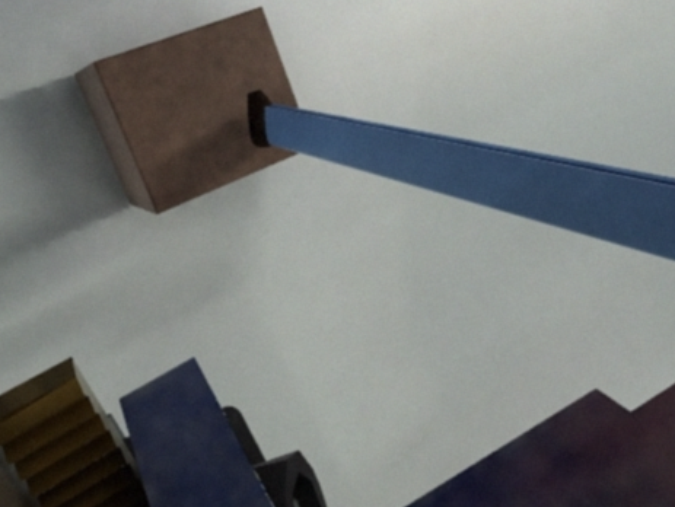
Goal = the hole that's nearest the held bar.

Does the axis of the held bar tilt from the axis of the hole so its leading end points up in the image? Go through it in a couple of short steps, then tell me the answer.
Leading end at (274, 125)
50 mm back along its center line: (365, 146)
If it were straight, that would be at (349, 120)
The difference has a component of 26.9 px down in the image
At about 4.1 px/mm, that's 26.9 / 4.1 = 6.6 mm
Its rear end leans asin(6.6 / 50) = 8° that way, so its leading end points up in the image
=> yes

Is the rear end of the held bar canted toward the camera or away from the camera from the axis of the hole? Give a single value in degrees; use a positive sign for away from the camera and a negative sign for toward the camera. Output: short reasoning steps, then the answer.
If it were straight, the held bar would be seen about 21° from end-on
It's seen about 27° from end-on
Its rear end leans 27 - 21 = 6° away from the camera, so its leading end points toward the camera
=> 6
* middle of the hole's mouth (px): (264, 118)
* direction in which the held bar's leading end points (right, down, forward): [-0.55, -0.17, 0.82]
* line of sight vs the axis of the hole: 20°
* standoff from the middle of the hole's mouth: 9.7 mm
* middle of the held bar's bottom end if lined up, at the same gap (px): (275, 117)
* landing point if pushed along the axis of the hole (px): (263, 125)
